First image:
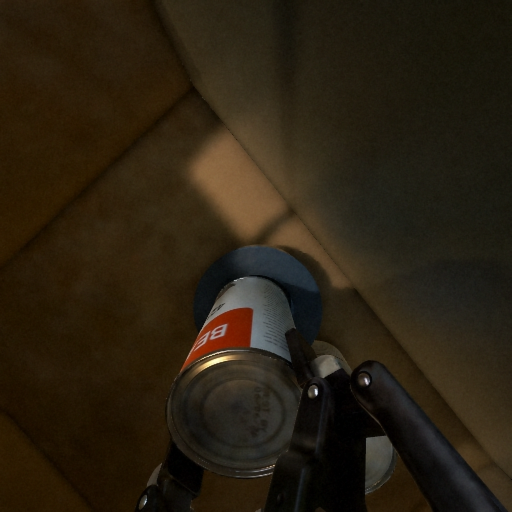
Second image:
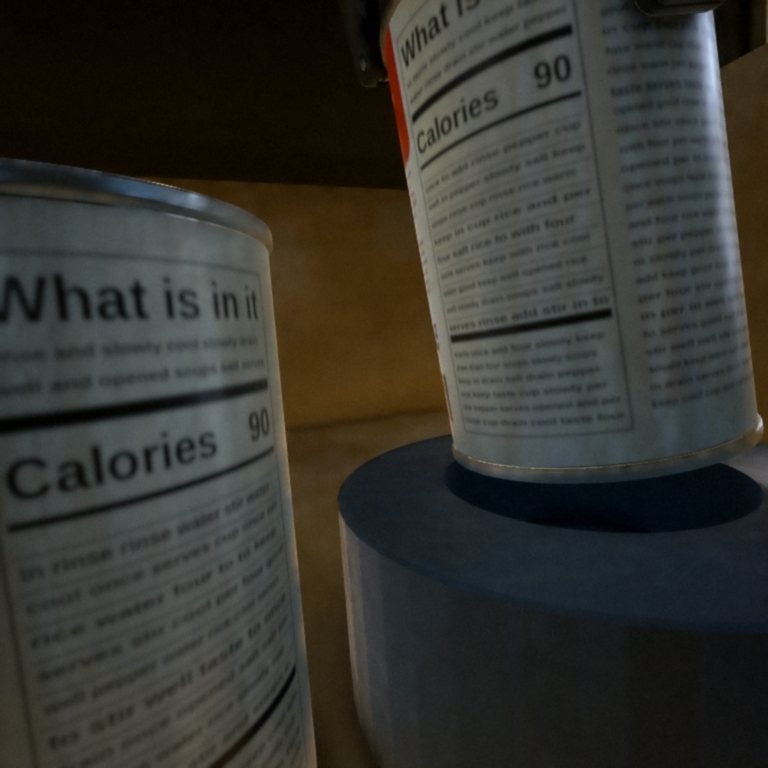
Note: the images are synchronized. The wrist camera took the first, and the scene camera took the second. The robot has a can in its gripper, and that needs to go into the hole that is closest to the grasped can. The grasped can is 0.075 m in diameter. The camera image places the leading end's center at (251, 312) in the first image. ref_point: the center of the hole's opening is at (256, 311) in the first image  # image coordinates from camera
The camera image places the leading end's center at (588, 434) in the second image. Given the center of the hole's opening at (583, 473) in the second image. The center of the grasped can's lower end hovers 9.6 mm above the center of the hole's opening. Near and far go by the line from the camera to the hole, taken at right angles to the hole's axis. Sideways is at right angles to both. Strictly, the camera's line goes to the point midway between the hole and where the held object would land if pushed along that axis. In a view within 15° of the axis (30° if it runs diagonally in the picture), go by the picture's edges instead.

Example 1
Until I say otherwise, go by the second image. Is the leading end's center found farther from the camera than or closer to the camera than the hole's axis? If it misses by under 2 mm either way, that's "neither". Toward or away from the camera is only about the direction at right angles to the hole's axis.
Farther
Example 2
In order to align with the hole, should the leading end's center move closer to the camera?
Yes
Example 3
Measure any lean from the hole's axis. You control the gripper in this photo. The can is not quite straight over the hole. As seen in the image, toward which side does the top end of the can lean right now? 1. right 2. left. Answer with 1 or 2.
2
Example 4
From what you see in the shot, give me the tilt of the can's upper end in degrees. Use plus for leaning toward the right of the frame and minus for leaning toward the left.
-6°
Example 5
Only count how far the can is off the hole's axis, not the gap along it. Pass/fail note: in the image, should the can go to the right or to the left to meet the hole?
To the left
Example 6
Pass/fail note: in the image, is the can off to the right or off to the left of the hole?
Off to the right
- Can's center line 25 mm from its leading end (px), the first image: (250, 325)
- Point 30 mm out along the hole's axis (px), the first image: (254, 322)
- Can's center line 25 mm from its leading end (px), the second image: (575, 345)
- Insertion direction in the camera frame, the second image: [0.07, 0.99, 0.10]
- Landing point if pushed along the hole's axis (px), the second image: (589, 468)
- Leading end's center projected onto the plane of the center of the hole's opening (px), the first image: (252, 309)
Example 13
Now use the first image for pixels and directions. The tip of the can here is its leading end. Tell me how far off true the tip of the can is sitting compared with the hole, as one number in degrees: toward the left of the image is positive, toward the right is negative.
3°
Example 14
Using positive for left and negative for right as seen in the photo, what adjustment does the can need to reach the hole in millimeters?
-4.5 mm
